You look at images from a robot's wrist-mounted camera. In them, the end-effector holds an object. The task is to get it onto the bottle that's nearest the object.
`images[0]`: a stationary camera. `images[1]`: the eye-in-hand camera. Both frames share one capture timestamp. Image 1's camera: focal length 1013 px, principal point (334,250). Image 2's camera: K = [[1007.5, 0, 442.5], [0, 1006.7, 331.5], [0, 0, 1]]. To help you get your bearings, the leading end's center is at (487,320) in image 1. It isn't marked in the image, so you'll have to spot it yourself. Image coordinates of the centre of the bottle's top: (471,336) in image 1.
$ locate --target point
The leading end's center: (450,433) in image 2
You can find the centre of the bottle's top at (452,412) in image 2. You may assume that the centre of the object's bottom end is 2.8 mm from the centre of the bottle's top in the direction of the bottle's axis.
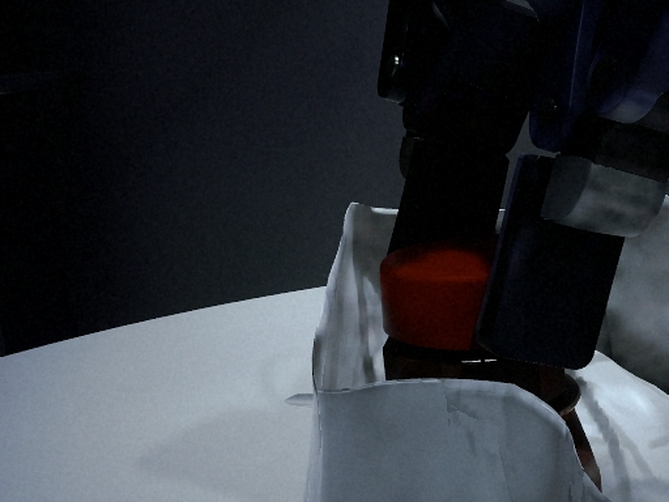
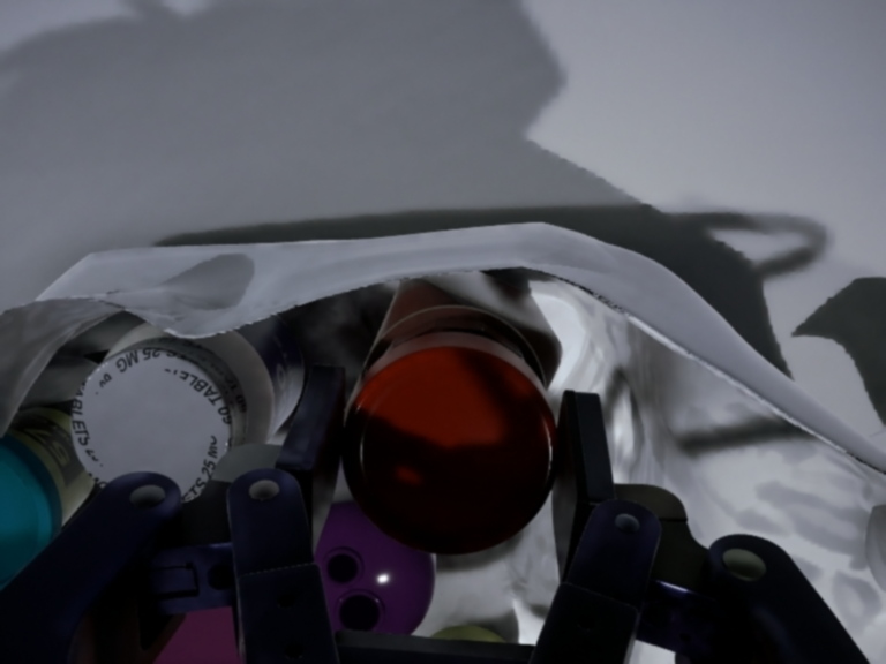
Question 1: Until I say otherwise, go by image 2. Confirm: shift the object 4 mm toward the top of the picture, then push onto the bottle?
No. Tilt the object's back end 2.2° toward the top of the picture, pivoting on its leading end. Then make that move, and slide it straight on.
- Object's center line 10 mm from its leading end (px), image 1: (484,273)
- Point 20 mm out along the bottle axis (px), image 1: (463,243)
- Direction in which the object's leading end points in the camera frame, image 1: [0.08, 0.98, 0.18]
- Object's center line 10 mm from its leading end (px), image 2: (450,448)
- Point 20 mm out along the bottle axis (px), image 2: (452,438)
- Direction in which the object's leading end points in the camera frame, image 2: [0.01, -0.21, 0.98]
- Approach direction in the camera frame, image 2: [0.01, -0.17, 0.99]
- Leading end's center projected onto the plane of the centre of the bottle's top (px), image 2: (450,429)
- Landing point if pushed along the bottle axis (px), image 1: (488,332)
